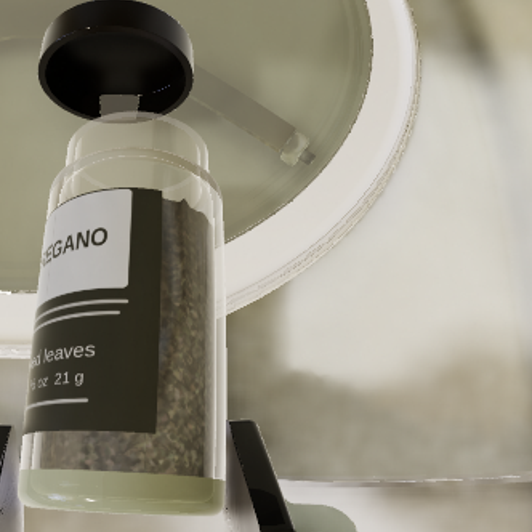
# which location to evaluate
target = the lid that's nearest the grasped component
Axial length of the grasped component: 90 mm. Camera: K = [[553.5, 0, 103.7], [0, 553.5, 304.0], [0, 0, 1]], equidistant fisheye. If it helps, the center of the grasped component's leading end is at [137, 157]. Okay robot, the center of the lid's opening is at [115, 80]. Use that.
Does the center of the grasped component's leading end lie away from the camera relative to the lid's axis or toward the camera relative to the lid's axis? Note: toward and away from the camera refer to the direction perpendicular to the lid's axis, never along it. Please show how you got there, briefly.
Leading end at [137, 157], lid at [115, 80]
Gap along the axis ≈ 24.9 mm
Pushed straight in, it lands at [140, 86]
Its miss has a component of 4.2 px away from the camera
Scale that way ≈ 2.17 px/mm
Offset = 4.2 / 2.17 = 1.9 mm
Answer: Away

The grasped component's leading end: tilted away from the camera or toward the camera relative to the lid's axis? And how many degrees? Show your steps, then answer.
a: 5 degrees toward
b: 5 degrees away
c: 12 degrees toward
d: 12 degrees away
Leading end at [137, 157]
50 mm back along its center line: [129, 336]
If it were straight, that would be at [128, 340]
The difference has a component of 4.0 px toward the camera
At about 1.0 px/mm, that's 4.0 / 1.0 = 4.0 mm
Its back end leans asin(4.0 / 50) = 5° that way, so its leading end points away from the camera
Answer: b

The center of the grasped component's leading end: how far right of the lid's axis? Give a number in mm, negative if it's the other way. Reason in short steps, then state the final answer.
Leading end at [137, 157], lid at [115, 80]
Gap along the axis ≈ 24.9 mm
Pushed straight in, it lands at [140, 86]
Its miss has a component of 25.6 px right
Scale that way ≈ 3.49 px/mm
Offset = 25.6 / 3.49 = 7.3 mm
Answer: 7.3

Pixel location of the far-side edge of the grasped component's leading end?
[134, 194]

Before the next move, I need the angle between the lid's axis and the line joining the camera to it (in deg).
50 degrees

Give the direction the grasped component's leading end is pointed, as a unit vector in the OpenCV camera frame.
[0.06, -0.93, 0.36]

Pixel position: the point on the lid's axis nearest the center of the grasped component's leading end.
[110, 151]

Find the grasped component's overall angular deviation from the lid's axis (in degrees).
5 degrees
